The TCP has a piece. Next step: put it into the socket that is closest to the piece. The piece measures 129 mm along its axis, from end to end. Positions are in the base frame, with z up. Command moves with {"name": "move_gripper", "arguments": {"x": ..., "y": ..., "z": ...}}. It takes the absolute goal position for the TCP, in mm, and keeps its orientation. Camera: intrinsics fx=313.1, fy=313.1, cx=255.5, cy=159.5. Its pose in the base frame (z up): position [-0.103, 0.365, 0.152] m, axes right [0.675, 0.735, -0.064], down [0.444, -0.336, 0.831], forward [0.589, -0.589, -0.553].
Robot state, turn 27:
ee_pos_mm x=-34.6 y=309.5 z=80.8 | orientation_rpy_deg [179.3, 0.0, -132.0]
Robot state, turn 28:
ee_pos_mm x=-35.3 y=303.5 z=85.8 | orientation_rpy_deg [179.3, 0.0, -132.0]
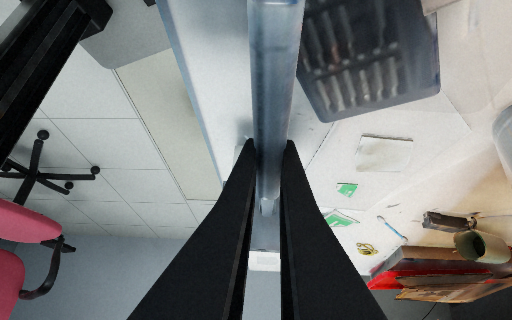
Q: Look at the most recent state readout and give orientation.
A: [179.3, 0.0, -132.0]

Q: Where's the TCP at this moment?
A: x=-35.3 y=303.5 z=85.8

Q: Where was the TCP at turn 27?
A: x=-34.6 y=309.5 z=80.8

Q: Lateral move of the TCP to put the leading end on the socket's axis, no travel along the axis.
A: {"name": "move_gripper", "arguments": {"x": -36.5, "y": 304.6, "z": 80.0}}
